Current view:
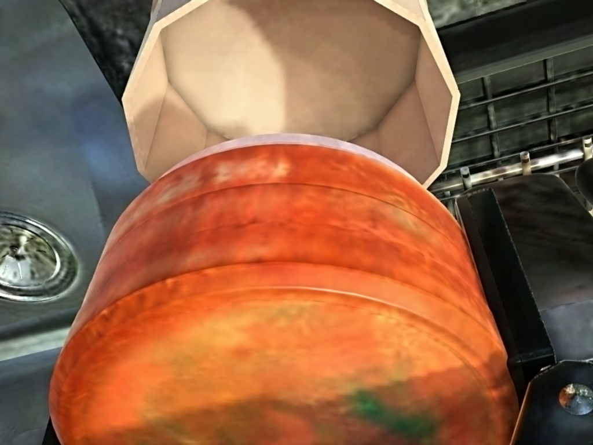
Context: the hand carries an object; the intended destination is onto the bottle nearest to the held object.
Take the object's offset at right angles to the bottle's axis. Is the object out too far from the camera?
Yes
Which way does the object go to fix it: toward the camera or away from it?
Toward the camera, 23.2 mm.
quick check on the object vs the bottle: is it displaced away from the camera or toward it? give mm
away from the camera, 23.2 mm
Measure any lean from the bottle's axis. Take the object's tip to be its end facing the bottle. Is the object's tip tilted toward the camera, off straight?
No.
